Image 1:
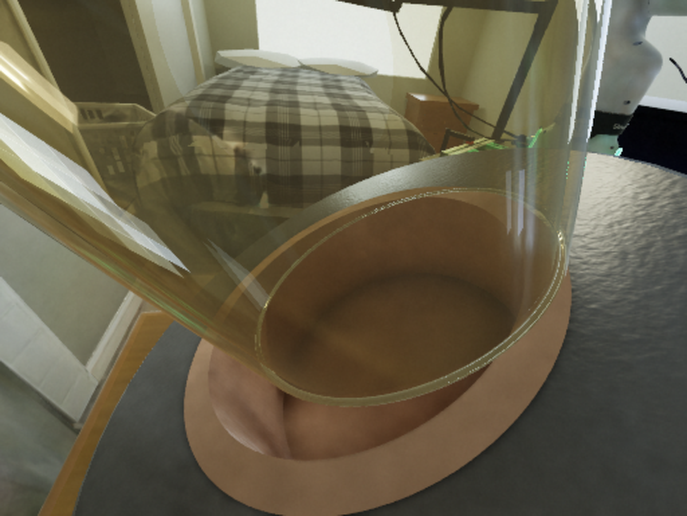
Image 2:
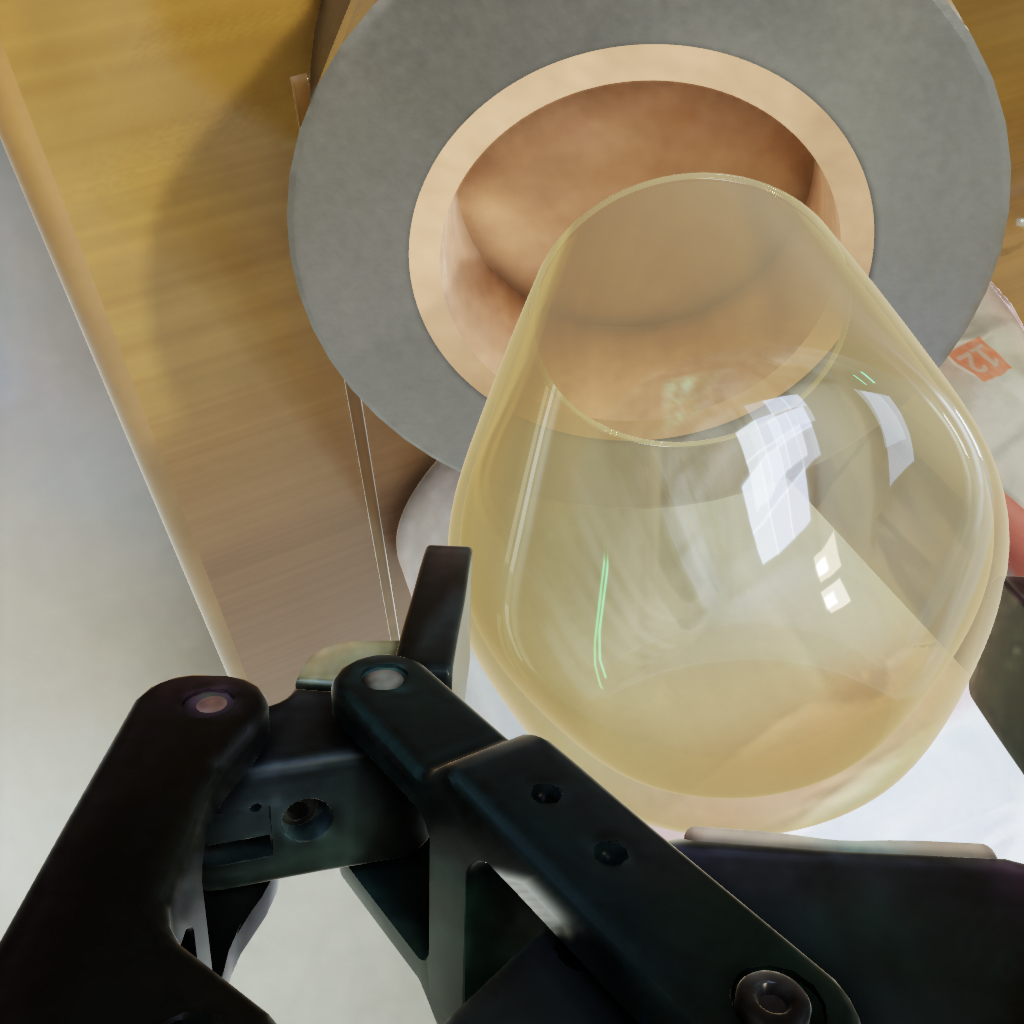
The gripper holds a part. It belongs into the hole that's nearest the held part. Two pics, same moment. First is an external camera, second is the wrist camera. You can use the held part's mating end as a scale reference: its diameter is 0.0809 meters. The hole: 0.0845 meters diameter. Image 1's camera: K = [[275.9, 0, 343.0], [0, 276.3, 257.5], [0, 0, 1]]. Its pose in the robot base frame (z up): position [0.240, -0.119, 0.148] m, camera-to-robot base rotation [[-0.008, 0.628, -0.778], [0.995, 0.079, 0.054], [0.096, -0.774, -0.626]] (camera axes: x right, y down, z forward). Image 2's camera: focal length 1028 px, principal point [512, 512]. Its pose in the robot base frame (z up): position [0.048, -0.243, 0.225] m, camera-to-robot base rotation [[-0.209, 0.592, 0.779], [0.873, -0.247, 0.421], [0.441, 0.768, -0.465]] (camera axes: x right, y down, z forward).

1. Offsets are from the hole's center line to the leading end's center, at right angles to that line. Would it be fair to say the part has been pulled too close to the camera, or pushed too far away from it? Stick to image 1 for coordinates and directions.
pulled
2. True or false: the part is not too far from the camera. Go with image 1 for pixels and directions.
True
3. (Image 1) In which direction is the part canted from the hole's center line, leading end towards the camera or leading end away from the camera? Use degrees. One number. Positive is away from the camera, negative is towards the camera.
-4.1
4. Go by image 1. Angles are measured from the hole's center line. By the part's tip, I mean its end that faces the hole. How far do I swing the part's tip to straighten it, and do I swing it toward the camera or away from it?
4.1°, away from the camera
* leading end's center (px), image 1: [382, 264]
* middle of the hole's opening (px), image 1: [343, 280]
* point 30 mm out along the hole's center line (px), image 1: [285, 185]
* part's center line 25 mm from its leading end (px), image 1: [336, 167]
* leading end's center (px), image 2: [686, 322]
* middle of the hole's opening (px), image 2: [636, 274]
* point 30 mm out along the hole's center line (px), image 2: [640, 364]
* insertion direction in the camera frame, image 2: [0.05, -0.74, 0.67]
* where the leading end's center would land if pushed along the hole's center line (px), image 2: [685, 308]
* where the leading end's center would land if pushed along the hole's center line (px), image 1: [389, 279]
